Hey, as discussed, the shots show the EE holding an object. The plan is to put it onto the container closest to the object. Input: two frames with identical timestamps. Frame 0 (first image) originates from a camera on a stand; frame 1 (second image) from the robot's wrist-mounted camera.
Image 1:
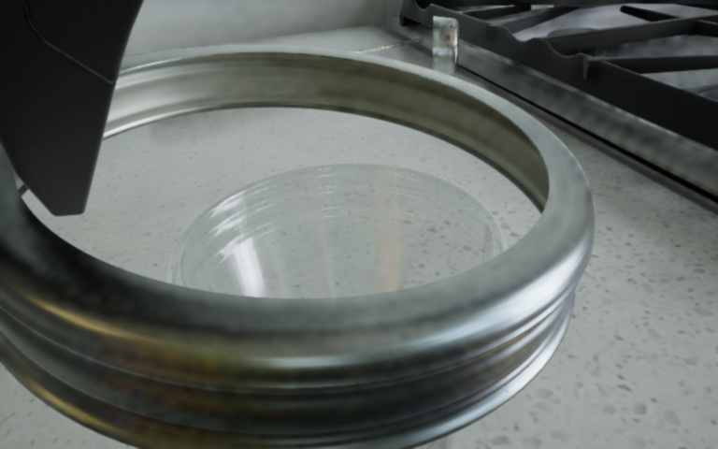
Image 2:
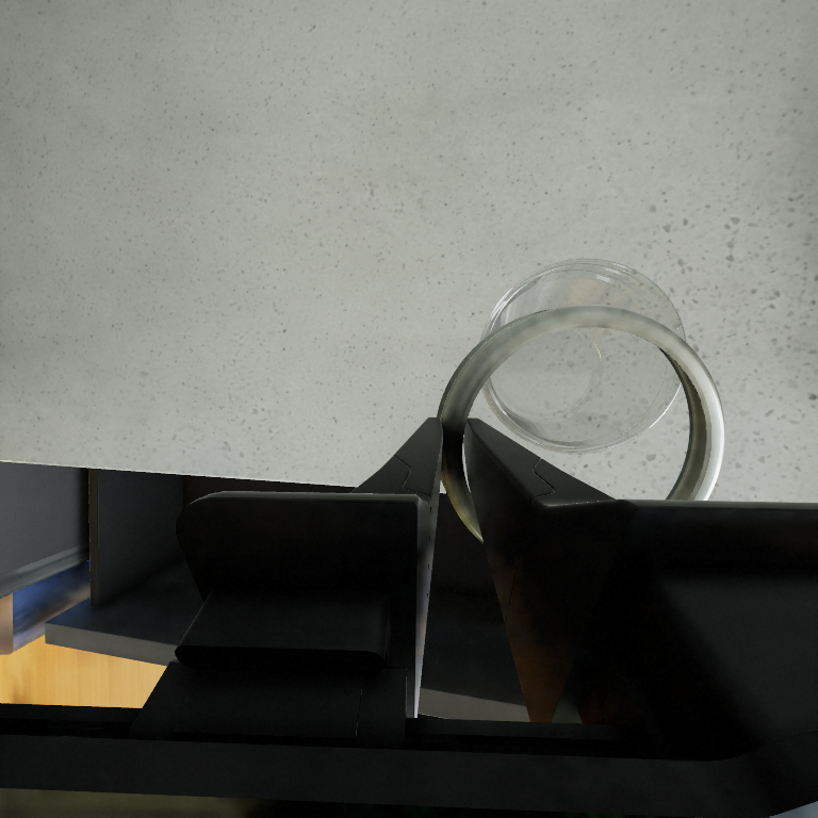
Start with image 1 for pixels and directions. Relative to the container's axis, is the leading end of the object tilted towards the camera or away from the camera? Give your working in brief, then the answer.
Leading end at [296, 212]
10 mm back along its center line: [298, 159]
If it were straight, that would be at [289, 157]
The difference has a component of 1.8 px towards the camera
At about 2.66 px/mm, that's 1.8 / 2.66 = 0.7 mm
Its tail end leans asin(0.7 / 10) = 4° that way, so its leading end points away from the camera
Answer: away

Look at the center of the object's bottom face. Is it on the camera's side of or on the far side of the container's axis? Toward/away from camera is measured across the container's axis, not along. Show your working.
Image 1: leading end at [296, 212], container at [336, 231]
Image 2: leading end at [561, 439], container at [580, 356]
Let g be the gap along the axis, d the offset away from image 1's camera, and s the offset to the right in image 1
s ≈ -7.5 mm
In image 1 it looks 3.9 mm out along the axis: 0.84 g + 0.54 d + 0.02 s = 3.9
In image 2 it looks 25.7 mm across the axis (down is positive): -0.87 d + 0.5 s = 25.7
Solving: g = 26.6 mm, d = -33.9 mm
Answer: camera's side

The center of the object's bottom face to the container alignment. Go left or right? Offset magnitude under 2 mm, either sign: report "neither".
right

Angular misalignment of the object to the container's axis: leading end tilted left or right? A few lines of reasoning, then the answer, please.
Leading end at [296, 212]
10 mm back along its center line: [298, 159]
If it were straight, that would be at [289, 157]
The difference has a component of 9.2 px right
At about 6.42 px/mm, that's 9.2 / 6.42 = 1.4 mm
Its tail end leans asin(1.4 / 10) = 8° that way, so its leading end points left
Answer: left

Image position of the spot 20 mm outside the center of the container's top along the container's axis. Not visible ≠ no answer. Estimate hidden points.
[330, 159]

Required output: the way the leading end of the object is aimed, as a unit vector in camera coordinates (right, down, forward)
[-0.10, 0.81, 0.57]

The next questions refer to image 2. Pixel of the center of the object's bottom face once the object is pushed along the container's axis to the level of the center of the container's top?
[542, 430]

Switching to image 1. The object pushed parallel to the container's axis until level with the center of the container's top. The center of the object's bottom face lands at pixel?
[313, 329]

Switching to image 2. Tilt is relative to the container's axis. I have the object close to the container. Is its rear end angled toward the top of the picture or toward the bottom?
Bottom

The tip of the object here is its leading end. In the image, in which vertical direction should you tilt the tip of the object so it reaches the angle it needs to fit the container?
Down
